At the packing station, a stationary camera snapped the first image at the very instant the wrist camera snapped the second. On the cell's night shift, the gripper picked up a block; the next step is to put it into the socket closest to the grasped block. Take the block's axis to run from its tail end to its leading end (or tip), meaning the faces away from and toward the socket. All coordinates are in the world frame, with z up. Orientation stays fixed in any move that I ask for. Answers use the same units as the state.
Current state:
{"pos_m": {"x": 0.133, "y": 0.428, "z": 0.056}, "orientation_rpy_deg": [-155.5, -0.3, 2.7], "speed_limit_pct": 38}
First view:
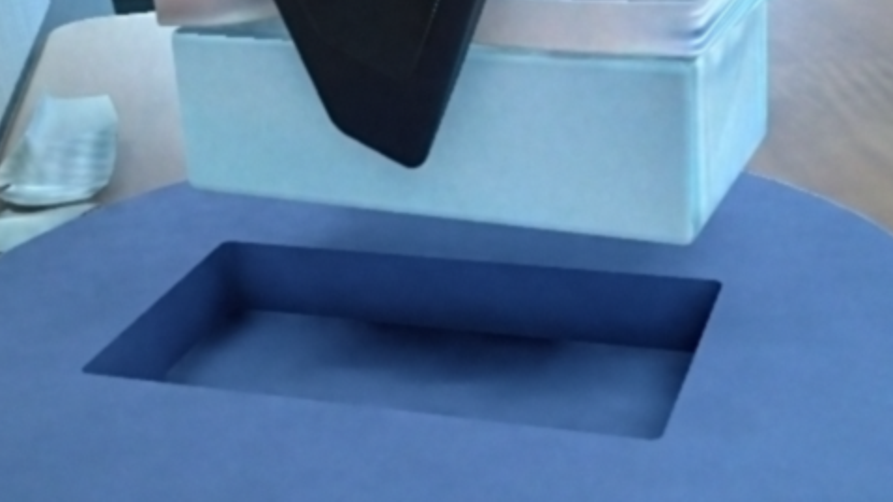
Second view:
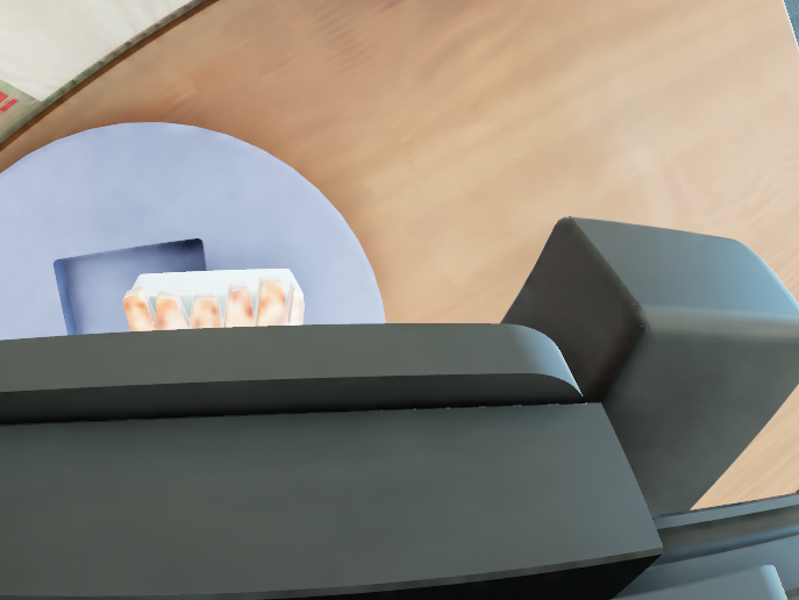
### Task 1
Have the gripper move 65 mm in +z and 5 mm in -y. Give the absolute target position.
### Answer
{"x": 0.133, "y": 0.423, "z": 0.121}
